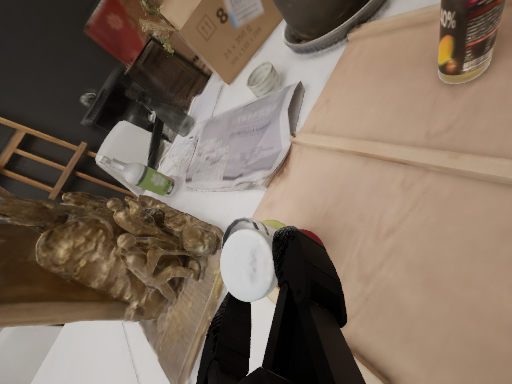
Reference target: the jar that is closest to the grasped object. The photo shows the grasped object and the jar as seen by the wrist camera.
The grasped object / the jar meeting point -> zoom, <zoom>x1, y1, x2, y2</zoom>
<zoom>180, 184, 380, 384</zoom>
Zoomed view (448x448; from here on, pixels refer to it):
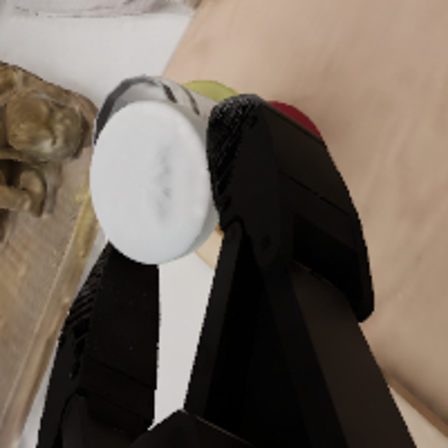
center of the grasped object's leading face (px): (160, 176)
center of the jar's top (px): (130, 126)
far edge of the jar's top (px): (95, 118)
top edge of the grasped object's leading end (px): (171, 101)
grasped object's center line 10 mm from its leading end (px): (144, 178)
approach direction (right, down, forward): [0.60, 0.37, 0.71]
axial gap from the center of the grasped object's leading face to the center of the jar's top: 19.0 mm
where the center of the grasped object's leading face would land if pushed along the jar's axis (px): (187, 182)
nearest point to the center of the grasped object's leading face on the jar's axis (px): (103, 117)

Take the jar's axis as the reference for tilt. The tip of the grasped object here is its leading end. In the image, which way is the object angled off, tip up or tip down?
Tip up

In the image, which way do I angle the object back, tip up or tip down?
Tip down

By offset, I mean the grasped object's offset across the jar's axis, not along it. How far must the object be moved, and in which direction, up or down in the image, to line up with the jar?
17.2 mm up

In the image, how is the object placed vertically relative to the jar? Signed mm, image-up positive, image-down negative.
-17.2 mm

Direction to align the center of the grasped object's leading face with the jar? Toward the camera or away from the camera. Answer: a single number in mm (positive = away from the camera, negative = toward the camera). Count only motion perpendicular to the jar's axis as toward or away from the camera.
41.6

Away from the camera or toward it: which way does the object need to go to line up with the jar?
away
